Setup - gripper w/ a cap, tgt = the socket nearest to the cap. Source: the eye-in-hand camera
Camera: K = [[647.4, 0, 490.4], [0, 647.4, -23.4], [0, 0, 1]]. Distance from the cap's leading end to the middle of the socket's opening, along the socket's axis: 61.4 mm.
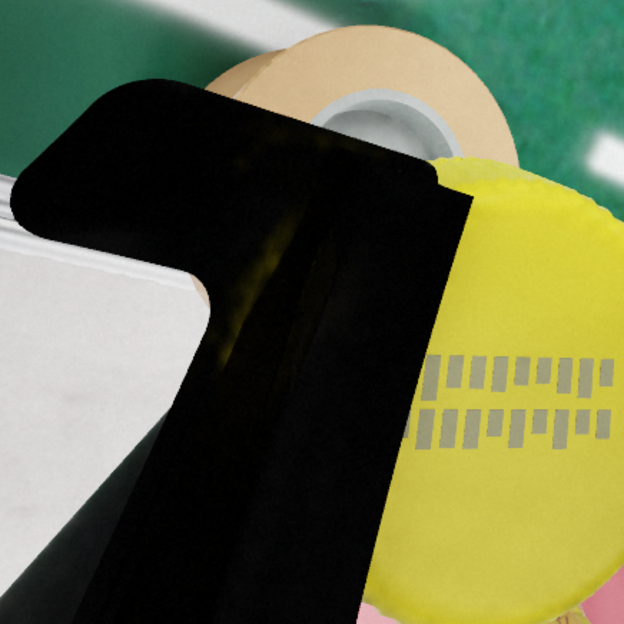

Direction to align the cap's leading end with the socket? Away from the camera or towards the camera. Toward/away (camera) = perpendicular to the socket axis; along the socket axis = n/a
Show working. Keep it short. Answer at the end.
Leading end at (455, 317), socket at (382, 184)
Gap along the axis ≈ 61.4 mm
Pushed straight in, it lands at (295, 292)
Its miss has a component of 87.7 px towards the camera
Scale that way ≈ 5.2 px/mm
Offset = 87.7 / 5.2 = 16.9 mm
Answer: away
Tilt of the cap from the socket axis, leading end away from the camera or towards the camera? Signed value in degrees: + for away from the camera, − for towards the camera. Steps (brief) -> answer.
Leading end at (455, 317)
10 mm back along its center line: (479, 353)
If it were straight, that would be at (507, 325)
The difference has a component of 26.6 px towards the camera
At about 9.91 px/mm, that's 26.6 / 9.91 = 2.7 mm
Its rear end leans asin(2.7 / 10) = 16° that way, so its leading end points away from the camera
Answer: 16
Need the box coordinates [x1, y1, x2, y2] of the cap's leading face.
[292, 156, 598, 496]
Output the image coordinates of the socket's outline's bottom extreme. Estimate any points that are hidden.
(384, 277)
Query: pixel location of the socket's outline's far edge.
(458, 180)
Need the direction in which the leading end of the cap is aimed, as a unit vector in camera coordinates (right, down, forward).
[-0.26, 0.18, 0.95]
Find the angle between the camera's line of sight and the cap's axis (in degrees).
21 degrees
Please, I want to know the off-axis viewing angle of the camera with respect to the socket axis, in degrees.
22 degrees
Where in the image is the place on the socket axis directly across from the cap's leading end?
(567, 140)
